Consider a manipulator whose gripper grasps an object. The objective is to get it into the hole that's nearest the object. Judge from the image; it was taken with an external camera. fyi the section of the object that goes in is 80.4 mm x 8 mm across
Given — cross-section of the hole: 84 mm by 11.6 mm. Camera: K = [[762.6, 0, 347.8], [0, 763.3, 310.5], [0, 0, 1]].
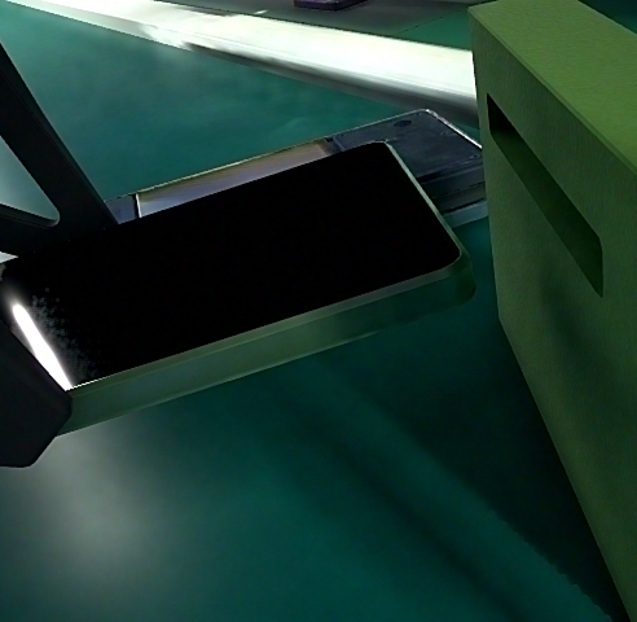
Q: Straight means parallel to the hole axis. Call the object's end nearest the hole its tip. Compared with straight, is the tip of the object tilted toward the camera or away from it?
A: The tip is tilted 3° away from the camera.
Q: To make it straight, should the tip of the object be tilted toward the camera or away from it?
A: The tip should be tilted 3° toward the camera.
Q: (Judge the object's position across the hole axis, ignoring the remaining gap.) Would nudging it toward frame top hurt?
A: No
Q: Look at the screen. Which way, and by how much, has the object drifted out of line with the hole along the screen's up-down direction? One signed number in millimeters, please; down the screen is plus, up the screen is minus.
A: +0.7 mm
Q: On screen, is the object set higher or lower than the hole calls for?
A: lower
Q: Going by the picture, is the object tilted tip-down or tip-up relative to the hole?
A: tip-up
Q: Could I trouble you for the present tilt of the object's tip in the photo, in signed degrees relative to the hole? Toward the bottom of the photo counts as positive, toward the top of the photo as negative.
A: -7°
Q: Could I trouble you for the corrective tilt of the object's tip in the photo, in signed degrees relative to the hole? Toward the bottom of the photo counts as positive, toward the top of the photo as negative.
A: +7°
